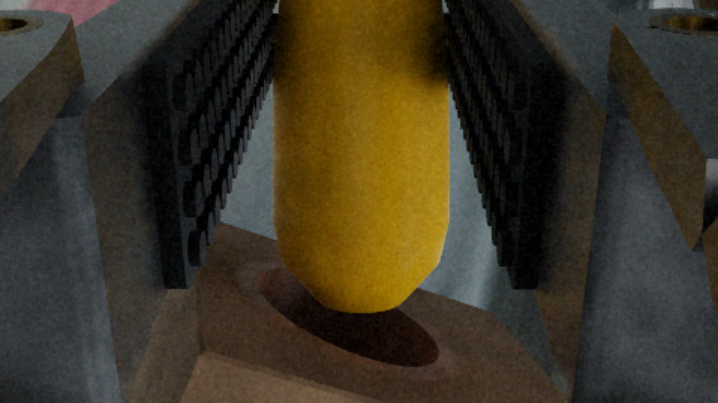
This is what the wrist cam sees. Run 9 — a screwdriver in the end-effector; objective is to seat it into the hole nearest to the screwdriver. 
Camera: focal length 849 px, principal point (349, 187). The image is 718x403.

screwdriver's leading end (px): (361, 298)
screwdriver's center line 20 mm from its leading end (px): (359, 179)
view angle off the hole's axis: 71.9°
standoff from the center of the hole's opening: 4.7 mm
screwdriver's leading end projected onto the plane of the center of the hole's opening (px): (350, 323)
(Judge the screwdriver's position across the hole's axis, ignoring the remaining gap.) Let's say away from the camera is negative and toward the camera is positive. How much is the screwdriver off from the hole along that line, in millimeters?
+4.0 mm
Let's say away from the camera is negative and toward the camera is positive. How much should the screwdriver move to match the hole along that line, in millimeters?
-4.0 mm
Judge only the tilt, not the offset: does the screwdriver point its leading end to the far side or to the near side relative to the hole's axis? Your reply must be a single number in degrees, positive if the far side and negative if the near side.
4.7
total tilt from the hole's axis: 23.5°
